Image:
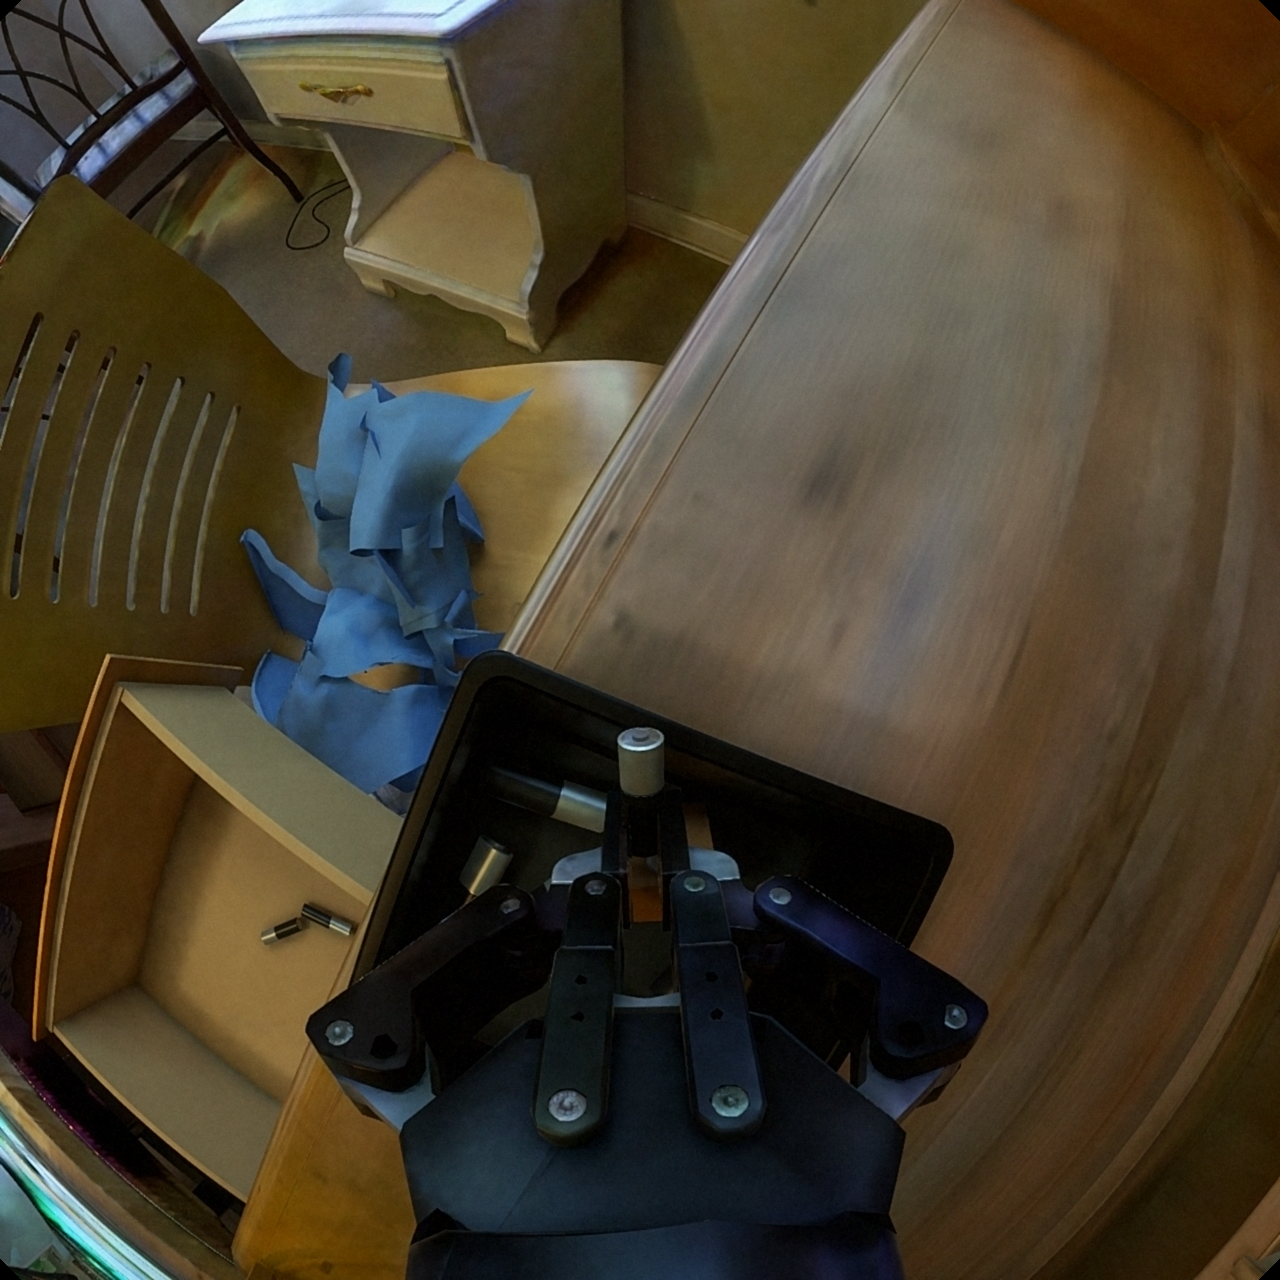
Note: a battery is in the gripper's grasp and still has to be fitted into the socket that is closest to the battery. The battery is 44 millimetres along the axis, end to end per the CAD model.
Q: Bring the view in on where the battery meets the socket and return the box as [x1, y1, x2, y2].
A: [540, 740, 740, 940]
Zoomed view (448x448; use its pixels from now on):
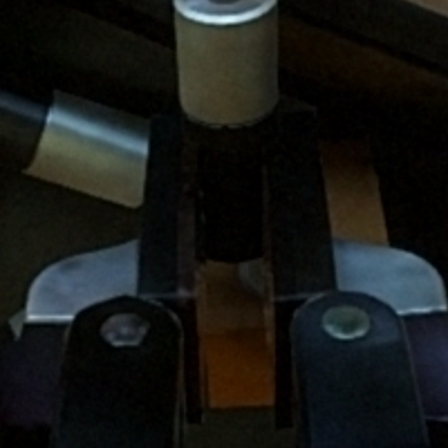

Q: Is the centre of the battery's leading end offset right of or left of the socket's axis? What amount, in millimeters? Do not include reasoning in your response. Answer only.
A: Left, 8.3 mm

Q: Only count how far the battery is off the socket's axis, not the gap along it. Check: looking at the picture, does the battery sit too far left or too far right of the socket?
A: Too far left

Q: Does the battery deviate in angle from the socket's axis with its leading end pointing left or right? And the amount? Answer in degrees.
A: Right, 0.1°

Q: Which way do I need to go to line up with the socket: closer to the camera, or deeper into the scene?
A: Deeper into the scene.

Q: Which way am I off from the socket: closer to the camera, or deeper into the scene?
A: Closer to the camera.
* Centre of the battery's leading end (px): [234, 240]
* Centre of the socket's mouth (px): [295, 269]
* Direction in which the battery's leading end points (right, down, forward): [0.03, 0.87, 0.49]

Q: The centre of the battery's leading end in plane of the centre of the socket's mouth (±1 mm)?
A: No
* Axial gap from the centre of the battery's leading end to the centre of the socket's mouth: 9.9 mm
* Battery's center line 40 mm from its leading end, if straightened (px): [226, 14]
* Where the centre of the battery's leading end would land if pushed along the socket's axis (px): [236, 285]
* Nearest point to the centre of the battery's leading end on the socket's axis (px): [295, 223]
